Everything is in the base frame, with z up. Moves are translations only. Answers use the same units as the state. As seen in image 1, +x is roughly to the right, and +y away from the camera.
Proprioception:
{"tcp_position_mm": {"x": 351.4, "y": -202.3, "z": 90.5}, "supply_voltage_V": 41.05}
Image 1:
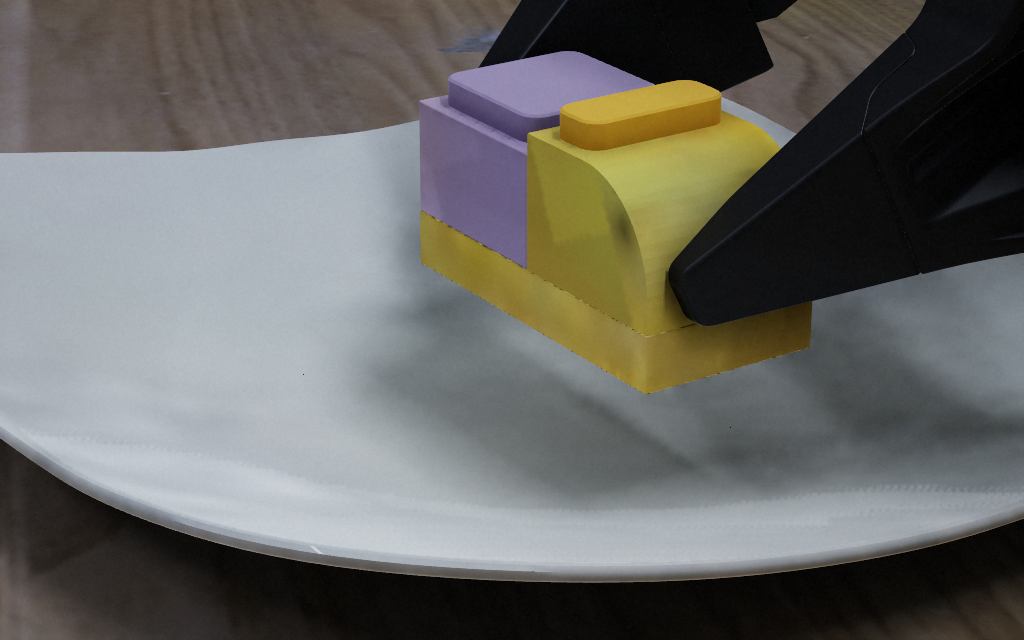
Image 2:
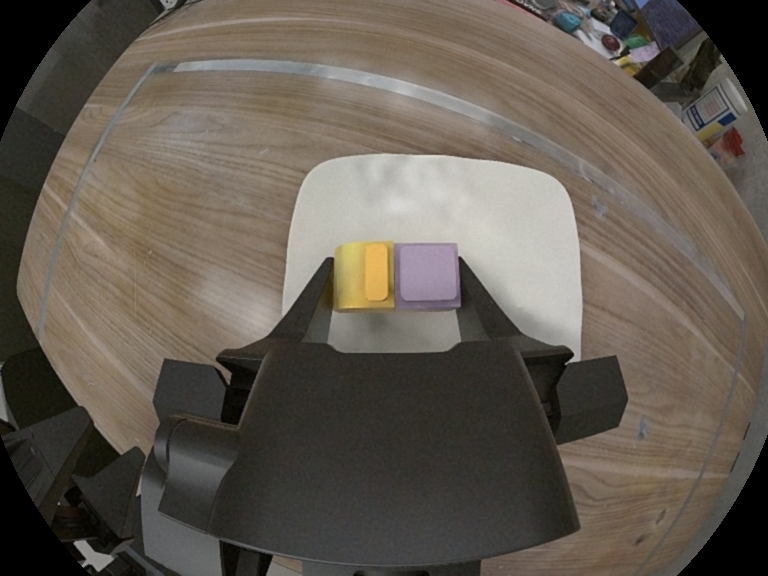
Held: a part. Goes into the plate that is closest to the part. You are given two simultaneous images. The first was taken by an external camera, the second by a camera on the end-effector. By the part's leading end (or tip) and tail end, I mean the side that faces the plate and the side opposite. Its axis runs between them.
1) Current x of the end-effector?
351.4 mm
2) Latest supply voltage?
41.05 V
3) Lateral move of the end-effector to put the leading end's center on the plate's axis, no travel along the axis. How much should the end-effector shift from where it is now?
{"x": -14.0, "y": 33.1, "z": 0.0}
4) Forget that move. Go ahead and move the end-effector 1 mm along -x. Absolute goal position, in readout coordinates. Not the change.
{"x": 350.4, "y": -202.3, "z": 90.5}
